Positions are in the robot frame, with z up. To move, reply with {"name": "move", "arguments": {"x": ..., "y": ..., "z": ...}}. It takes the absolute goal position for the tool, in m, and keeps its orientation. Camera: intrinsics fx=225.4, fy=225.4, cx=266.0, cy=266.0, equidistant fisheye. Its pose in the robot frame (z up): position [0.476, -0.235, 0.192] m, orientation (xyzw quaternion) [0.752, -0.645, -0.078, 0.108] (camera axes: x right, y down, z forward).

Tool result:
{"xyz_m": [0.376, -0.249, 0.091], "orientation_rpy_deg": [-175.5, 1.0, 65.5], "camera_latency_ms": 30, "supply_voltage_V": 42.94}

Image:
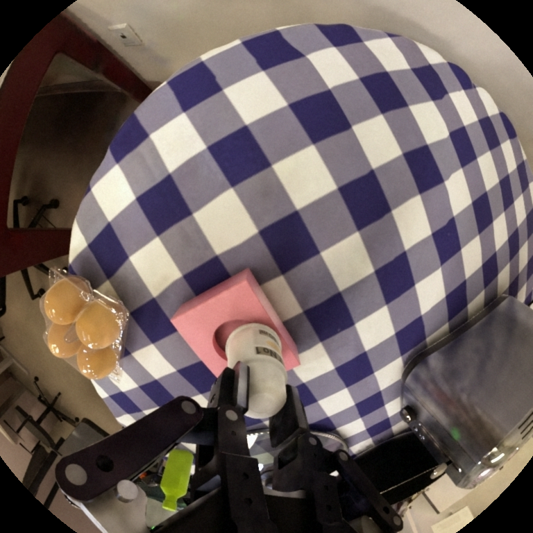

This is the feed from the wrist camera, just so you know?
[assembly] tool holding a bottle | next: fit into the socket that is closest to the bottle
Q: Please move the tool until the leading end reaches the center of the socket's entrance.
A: {"name": "move", "arguments": {"x": 0.375, "y": -0.238, "z": 0.085}}
